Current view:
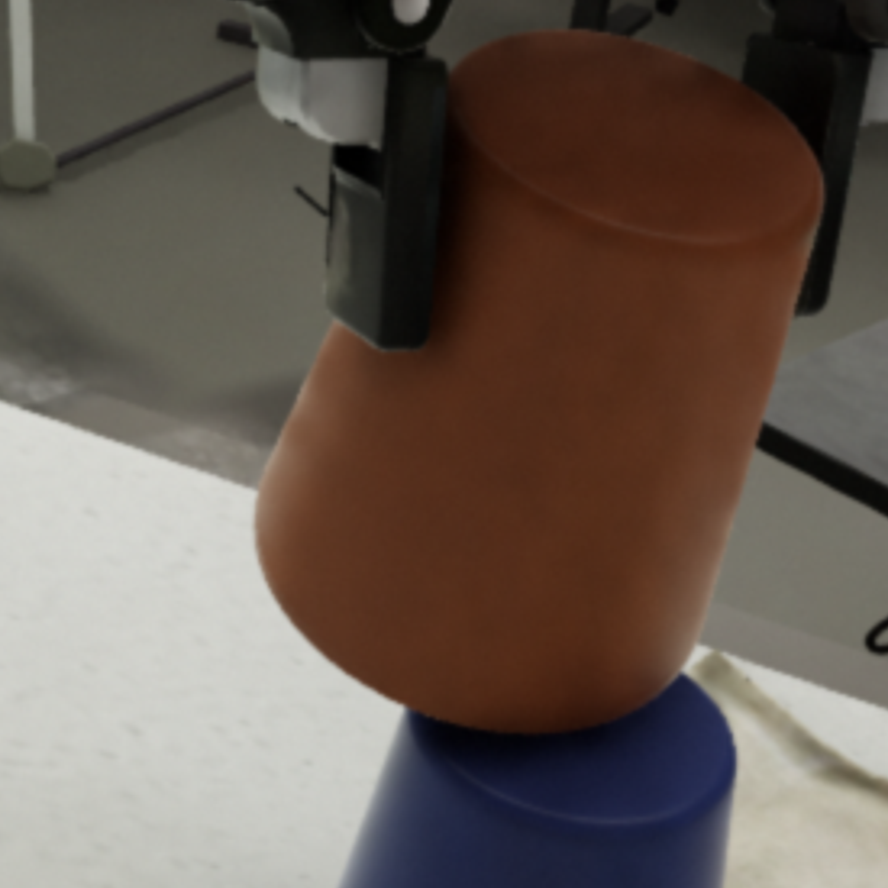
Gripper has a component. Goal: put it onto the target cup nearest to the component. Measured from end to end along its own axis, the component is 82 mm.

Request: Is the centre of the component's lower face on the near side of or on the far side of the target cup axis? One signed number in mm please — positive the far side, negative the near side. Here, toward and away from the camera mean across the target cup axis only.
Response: 23

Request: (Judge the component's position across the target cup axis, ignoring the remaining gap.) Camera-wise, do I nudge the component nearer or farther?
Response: nearer

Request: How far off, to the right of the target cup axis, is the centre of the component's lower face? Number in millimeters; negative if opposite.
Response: -21

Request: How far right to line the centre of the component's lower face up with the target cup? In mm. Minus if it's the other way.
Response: 21

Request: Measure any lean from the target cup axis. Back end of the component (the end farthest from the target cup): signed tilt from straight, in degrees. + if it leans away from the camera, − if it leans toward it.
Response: -10°

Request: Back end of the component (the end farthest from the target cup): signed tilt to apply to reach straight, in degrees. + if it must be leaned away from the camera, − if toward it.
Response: 10°

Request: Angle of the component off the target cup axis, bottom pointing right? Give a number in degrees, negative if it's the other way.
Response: -8

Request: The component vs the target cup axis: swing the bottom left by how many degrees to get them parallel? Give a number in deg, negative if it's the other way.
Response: -8
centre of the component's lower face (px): (478, 556)
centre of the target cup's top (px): (574, 716)
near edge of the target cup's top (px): (557, 822)
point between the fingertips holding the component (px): (572, 344)
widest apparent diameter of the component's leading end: 461 px
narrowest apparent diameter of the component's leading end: 310 px
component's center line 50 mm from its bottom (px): (566, 319)
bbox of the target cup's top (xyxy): [413, 621, 736, 826]
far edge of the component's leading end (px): (517, 419)
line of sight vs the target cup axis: 53°
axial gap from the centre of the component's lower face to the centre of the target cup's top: 12 mm
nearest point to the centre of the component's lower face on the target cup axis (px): (588, 658)
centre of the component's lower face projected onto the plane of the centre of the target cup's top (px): (468, 611)
